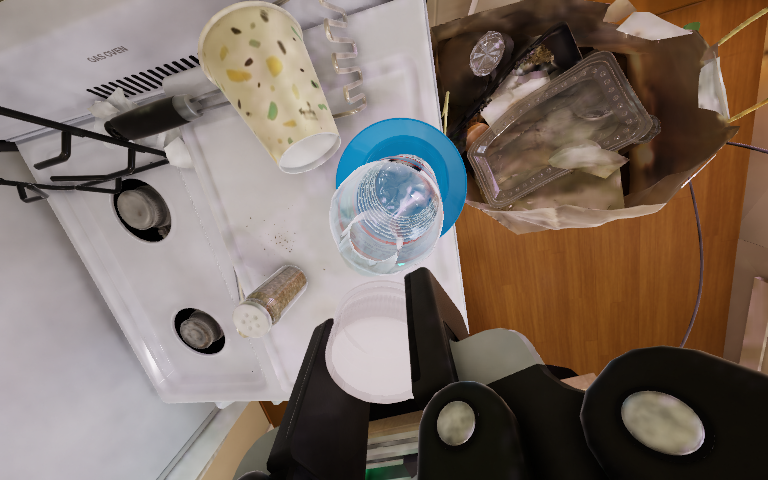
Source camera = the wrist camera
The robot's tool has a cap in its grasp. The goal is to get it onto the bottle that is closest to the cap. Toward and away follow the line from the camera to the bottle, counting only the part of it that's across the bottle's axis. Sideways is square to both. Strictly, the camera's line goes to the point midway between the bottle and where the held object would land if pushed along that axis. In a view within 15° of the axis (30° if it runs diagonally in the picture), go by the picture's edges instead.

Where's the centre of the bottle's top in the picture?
(368, 249)
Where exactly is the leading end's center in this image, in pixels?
(384, 324)
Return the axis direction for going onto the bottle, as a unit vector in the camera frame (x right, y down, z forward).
[0.15, -0.33, 0.93]
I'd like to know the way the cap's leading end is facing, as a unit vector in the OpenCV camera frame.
[0.06, -0.35, 0.93]
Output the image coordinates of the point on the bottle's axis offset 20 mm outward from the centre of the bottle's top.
(355, 270)
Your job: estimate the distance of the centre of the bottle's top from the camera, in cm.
11.1 cm
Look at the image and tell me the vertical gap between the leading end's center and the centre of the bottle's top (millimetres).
35.6
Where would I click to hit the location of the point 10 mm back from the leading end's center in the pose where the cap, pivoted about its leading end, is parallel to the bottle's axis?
(377, 348)
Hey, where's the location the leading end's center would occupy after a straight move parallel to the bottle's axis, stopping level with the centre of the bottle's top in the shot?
(397, 270)
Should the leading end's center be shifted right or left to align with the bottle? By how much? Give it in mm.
14.1 mm left
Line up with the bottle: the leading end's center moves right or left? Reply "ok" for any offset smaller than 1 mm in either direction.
Left
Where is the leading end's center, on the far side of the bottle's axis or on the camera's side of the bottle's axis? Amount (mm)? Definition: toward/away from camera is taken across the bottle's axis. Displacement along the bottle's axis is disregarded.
3.9 mm to the far side
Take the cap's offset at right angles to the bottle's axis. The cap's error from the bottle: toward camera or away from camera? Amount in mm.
Away from camera, 3.9 mm.
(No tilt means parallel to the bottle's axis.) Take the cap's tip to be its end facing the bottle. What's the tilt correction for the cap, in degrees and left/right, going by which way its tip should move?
6° right
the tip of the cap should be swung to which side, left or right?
right
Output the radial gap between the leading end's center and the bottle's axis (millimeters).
14.6
